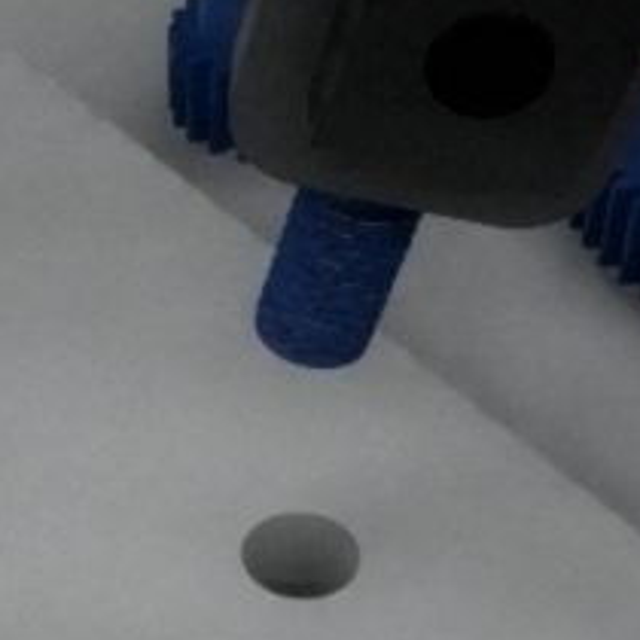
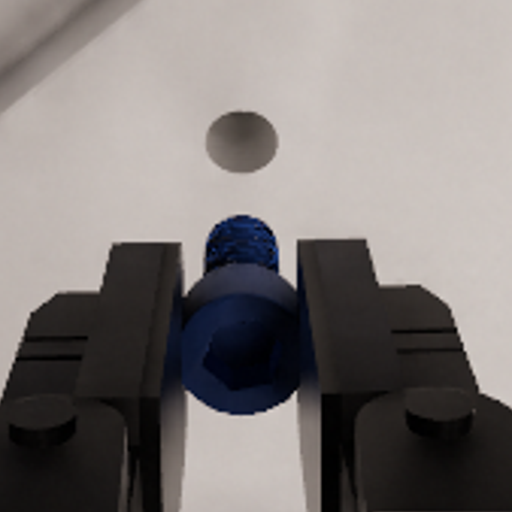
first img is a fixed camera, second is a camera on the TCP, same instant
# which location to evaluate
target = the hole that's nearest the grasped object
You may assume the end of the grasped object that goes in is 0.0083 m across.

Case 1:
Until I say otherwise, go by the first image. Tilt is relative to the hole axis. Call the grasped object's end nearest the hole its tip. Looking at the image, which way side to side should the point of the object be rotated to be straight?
Right
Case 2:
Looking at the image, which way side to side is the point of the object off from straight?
Left
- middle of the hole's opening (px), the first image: (301, 553)
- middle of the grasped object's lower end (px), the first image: (310, 329)
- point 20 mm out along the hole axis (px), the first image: (311, 362)
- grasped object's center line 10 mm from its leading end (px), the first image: (349, 219)
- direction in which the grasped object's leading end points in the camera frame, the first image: [-0.16, 0.71, 0.69]
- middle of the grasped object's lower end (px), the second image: (241, 247)
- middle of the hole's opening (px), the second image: (241, 143)
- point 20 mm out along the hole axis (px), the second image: (241, 231)
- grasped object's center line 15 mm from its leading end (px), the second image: (240, 301)
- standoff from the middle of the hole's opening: 2.31 cm
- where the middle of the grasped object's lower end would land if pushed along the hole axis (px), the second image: (241, 144)
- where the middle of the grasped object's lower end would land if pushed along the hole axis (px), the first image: (298, 553)
